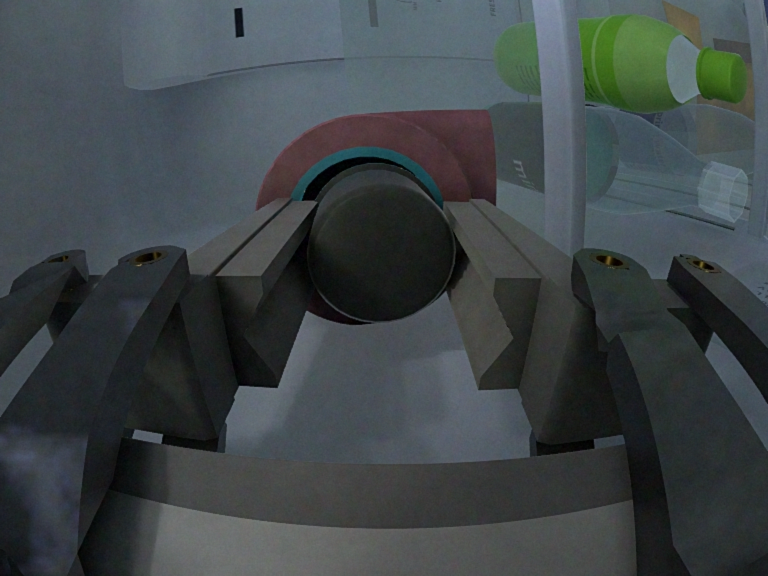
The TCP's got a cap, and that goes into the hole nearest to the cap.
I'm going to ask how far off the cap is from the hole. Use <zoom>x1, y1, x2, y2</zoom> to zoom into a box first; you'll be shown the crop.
<zoom>260, 80, 510, 330</zoom>
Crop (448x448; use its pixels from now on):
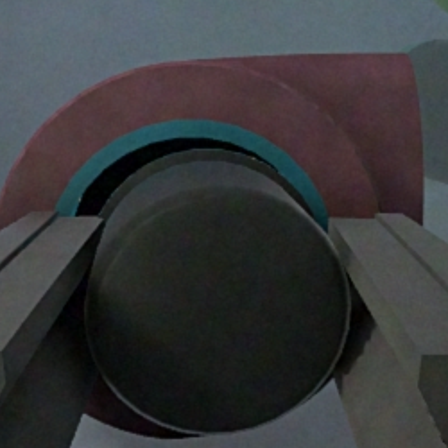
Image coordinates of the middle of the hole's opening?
[190, 266]
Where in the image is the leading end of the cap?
[206, 265]
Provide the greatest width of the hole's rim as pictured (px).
258 px
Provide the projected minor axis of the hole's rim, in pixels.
245 px
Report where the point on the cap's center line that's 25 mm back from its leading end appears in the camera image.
[220, 320]
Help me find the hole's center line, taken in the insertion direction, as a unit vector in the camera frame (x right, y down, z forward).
[-0.08, -0.43, 0.90]
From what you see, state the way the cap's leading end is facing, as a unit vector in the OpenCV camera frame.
[-0.09, -0.42, 0.90]
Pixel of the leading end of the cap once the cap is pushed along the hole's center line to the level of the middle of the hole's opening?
[205, 263]
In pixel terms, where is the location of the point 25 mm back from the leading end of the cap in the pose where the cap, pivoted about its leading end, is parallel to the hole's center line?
[217, 321]
